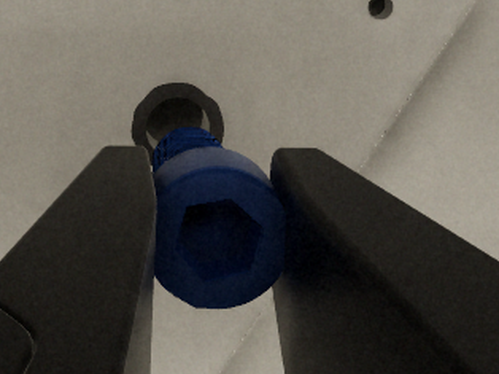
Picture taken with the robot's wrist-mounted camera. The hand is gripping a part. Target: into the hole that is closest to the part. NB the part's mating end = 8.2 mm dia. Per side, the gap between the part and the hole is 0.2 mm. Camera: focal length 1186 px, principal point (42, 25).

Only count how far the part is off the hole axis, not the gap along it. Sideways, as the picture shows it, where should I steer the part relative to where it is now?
Further right
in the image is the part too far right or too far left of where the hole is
too far left
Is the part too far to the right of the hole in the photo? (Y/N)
N
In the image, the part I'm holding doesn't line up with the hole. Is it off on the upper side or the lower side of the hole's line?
upper
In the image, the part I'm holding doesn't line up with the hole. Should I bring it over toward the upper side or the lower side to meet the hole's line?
lower
